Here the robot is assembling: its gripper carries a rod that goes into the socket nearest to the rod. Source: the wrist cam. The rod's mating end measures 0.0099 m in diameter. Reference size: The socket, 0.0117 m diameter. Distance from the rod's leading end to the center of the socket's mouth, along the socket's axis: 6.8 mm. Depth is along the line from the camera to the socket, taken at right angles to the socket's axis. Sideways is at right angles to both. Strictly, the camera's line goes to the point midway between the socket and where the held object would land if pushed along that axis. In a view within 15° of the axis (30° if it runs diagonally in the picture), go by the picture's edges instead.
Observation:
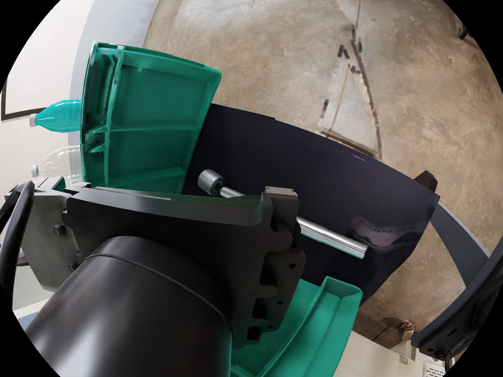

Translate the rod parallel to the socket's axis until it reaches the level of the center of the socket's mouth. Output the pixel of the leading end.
(219, 188)
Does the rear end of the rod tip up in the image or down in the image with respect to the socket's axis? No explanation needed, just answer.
Up
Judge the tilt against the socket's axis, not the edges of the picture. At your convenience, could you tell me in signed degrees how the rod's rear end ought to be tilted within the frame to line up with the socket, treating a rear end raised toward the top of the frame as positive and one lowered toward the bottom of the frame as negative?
-7°
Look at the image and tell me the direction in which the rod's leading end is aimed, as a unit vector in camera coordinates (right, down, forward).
[-0.72, -0.27, 0.63]
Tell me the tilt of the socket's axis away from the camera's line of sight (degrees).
53 degrees
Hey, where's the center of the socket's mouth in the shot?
(218, 187)
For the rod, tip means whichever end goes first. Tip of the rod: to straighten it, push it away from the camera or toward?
Toward
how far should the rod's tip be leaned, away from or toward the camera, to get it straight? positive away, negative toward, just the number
-12°
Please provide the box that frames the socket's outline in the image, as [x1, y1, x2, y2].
[214, 181, 222, 192]
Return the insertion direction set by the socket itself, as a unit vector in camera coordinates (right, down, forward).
[-0.75, -0.45, 0.48]
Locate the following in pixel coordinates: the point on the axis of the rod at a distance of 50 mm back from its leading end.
(262, 208)
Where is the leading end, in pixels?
(223, 191)
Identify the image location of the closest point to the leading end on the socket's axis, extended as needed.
(223, 190)
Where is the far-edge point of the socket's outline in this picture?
(221, 189)
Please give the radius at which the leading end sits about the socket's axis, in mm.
1.8 mm
